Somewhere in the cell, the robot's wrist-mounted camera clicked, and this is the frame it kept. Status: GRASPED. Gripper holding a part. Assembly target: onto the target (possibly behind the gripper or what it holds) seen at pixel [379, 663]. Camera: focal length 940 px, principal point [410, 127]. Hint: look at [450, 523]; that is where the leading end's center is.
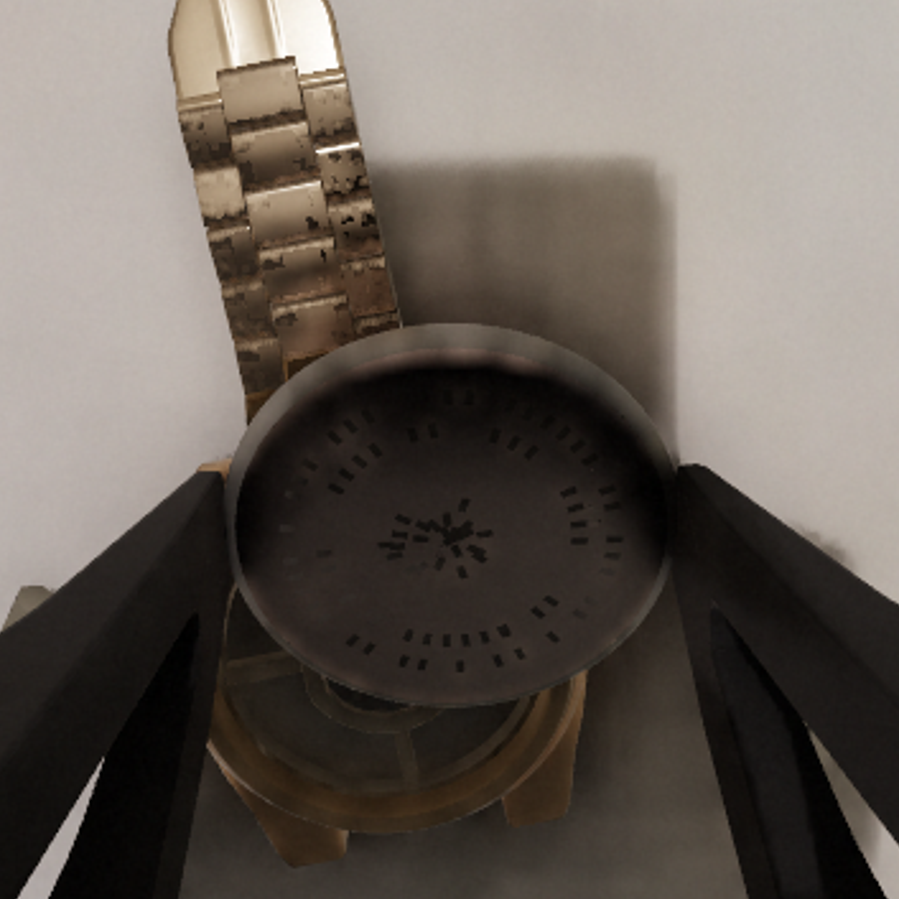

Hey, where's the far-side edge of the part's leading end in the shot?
[449, 697]
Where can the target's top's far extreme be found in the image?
[381, 838]
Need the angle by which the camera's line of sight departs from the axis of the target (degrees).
37.9
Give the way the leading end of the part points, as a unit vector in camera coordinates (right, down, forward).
[0.01, -0.30, 0.95]
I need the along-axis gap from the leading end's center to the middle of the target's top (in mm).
10
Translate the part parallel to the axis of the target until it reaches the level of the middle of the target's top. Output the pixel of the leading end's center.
[446, 479]
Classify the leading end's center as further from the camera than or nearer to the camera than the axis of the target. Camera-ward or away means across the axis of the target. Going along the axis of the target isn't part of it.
Nearer
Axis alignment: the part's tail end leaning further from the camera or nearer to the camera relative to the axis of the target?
Further
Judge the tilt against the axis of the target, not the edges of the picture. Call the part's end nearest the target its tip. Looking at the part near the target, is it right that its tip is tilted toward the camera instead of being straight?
Yes
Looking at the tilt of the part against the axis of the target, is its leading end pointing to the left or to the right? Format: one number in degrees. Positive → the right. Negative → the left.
0.7
